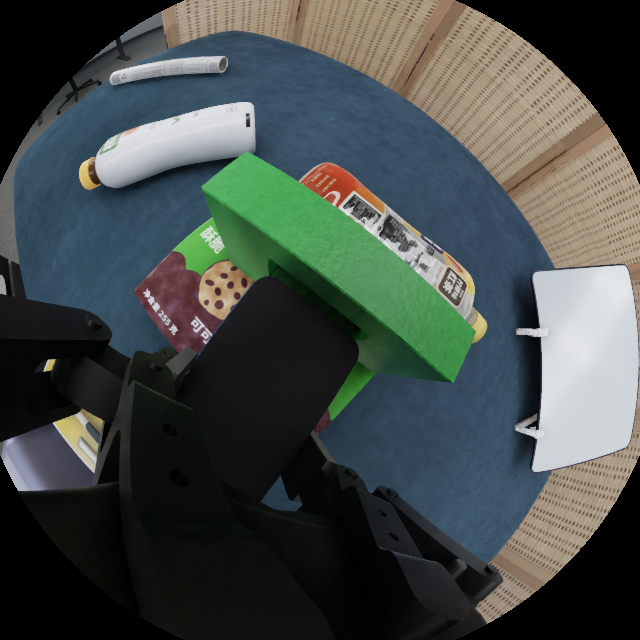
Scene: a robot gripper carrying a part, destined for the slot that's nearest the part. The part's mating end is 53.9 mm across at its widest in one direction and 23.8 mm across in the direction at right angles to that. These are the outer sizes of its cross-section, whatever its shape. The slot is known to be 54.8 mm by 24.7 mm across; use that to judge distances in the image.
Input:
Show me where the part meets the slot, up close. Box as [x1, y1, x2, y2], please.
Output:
[140, 160, 450, 470]
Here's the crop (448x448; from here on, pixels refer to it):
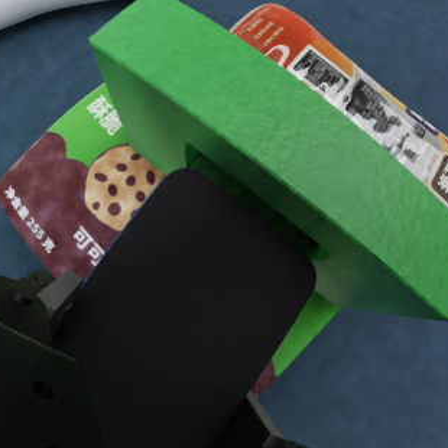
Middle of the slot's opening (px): (253, 207)
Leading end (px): (247, 216)
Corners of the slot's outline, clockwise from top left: (184, 139), (336, 257), (308, 262), (185, 167)
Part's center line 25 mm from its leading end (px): (199, 286)
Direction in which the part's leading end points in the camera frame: [0.55, -0.80, 0.24]
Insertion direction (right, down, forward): [0.58, -0.78, 0.23]
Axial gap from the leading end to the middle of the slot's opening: 4.3 mm
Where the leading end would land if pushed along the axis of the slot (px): (256, 205)
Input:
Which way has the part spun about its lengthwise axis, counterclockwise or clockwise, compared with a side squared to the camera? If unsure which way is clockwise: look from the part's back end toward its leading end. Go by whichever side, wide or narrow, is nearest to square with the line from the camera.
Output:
Clockwise
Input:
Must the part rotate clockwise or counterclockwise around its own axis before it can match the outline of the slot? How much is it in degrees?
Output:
Counterclockwise, 13°
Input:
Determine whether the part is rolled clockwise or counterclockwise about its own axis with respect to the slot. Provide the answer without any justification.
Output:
Clockwise
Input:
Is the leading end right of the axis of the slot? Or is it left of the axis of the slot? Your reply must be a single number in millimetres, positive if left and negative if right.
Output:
-0.4
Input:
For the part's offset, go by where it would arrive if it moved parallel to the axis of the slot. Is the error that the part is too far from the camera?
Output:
No
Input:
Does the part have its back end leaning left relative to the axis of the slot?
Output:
No
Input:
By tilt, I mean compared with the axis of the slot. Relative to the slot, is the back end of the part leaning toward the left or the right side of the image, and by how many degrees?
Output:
Toward the right side, 2 degrees
